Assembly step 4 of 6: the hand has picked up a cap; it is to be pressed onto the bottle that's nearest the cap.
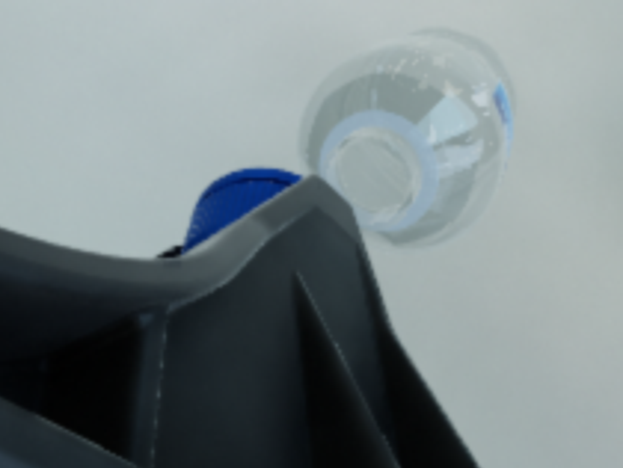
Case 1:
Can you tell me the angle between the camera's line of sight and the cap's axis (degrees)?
44
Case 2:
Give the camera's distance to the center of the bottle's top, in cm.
20.1 cm
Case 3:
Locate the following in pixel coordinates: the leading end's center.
[269, 229]
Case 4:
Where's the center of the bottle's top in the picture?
[365, 184]
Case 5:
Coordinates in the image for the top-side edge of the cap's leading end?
[264, 166]
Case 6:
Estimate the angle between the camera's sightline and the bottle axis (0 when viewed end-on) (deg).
21
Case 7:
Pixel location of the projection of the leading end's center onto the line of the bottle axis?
[306, 251]
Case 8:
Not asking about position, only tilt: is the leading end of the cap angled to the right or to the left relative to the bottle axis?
Left
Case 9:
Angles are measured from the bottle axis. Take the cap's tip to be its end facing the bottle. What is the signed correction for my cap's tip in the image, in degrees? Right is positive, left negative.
10°
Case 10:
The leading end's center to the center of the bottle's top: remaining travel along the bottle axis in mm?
48.0 mm
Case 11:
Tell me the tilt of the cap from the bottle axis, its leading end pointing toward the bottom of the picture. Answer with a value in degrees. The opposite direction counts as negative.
-24
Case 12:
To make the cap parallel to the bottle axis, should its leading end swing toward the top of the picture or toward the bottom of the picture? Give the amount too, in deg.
24 degrees down
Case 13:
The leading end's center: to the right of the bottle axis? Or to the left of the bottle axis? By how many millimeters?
7.4 mm left
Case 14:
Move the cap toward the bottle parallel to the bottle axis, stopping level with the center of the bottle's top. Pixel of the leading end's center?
[337, 168]
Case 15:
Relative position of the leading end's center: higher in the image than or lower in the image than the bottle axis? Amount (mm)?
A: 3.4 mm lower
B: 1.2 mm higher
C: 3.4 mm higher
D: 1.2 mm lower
C
